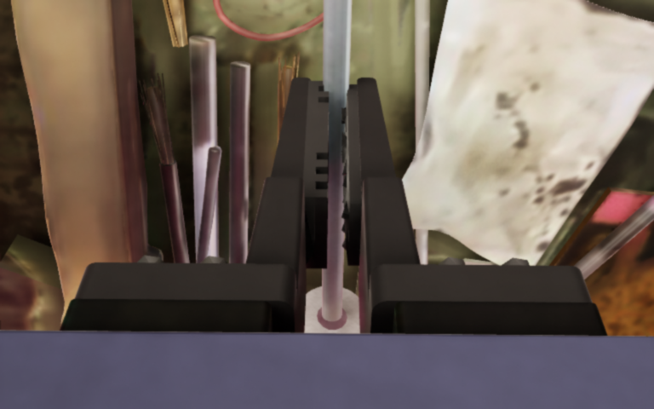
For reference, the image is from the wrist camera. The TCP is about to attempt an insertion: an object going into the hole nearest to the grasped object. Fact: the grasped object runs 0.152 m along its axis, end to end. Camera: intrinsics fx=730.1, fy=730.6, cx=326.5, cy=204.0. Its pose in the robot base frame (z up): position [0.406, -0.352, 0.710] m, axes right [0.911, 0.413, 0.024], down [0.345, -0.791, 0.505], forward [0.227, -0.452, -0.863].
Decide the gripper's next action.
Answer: Swing the object's tail end 7 degrees right and 18 degrees closer to the camera, pivoting on its leading end. Move the object 1.0 mm farther from the camera. Then push it straight in.

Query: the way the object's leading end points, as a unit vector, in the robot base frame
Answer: [0.41, -0.91, -0.04]

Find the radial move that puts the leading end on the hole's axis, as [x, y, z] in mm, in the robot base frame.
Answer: [0.1, 0.4, -0.9]

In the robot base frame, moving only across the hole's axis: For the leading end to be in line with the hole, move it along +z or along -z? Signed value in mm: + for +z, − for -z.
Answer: -0.9

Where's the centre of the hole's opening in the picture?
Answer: (332, 316)

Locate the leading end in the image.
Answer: (331, 314)

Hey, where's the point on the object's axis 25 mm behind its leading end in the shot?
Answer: (332, 228)

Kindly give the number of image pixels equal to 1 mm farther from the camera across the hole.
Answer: 3.6

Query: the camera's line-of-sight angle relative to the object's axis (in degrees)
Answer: 49

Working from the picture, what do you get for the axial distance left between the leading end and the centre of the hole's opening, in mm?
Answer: 2.5

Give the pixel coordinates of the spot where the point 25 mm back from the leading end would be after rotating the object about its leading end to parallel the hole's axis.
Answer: (342, 255)

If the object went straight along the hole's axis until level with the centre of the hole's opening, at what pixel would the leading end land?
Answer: (331, 320)
